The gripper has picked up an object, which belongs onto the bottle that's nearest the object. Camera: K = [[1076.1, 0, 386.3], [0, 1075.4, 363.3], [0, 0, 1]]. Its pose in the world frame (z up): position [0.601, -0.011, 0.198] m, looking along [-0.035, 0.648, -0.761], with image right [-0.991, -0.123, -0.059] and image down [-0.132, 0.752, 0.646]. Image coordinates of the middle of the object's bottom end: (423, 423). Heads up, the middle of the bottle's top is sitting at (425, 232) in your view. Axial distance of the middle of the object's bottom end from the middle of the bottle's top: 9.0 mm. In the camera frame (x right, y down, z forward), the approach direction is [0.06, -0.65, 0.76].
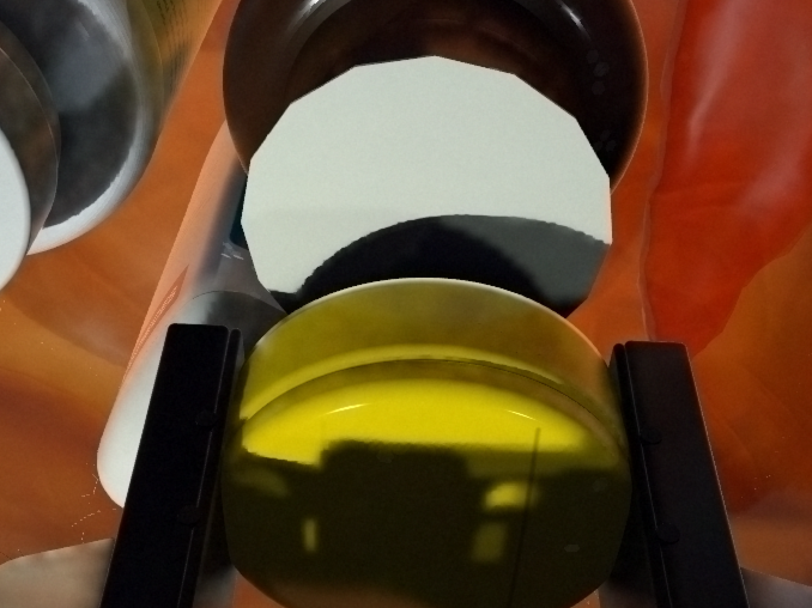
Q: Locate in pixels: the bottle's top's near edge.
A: (434, 56)
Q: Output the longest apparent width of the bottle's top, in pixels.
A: 370
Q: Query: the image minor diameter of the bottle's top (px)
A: 311
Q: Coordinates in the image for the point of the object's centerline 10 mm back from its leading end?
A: (423, 500)
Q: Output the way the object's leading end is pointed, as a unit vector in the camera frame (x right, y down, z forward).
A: [0.03, -0.71, 0.71]
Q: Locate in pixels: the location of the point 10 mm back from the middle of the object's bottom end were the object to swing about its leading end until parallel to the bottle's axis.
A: (420, 494)
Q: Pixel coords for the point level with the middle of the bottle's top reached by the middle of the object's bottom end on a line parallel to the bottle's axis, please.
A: (426, 367)
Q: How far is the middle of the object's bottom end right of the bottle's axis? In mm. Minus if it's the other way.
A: 0.9
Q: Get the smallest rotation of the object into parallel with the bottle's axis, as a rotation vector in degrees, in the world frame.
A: [4, 2, 0]
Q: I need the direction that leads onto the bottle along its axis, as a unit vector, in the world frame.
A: [0.00, 0.00, -1.00]
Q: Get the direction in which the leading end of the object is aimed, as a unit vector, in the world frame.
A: [0.04, -0.08, -1.00]
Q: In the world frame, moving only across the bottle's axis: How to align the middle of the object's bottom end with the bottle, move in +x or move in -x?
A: +x
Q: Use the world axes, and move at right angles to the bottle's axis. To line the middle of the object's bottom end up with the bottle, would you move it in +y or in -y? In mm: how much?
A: 17.5 mm -y
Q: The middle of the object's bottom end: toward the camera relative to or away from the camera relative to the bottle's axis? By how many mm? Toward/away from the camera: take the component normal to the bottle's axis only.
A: 17.7 mm away
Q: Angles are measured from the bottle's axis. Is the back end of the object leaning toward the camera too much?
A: No
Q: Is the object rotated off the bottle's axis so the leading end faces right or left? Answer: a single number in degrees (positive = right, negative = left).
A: -2
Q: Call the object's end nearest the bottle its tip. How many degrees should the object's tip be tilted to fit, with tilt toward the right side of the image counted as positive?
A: 2°
